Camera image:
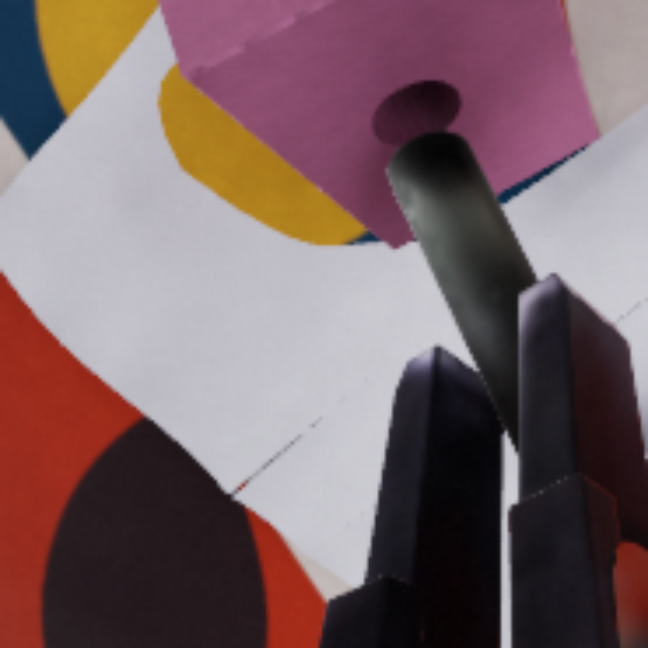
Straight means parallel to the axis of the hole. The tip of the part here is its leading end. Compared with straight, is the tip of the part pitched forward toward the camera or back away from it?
The tip is pitched forward toward the camera.

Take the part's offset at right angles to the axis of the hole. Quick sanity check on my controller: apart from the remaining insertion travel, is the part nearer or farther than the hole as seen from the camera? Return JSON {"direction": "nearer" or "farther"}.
{"direction": "farther"}

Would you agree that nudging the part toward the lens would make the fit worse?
No

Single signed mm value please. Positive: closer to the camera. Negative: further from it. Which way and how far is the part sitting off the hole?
-2.9

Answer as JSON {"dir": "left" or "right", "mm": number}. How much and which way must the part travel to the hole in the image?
{"dir": "right", "mm": 1.8}

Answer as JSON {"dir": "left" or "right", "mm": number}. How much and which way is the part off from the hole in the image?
{"dir": "left", "mm": 1.8}

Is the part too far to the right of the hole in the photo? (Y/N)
N
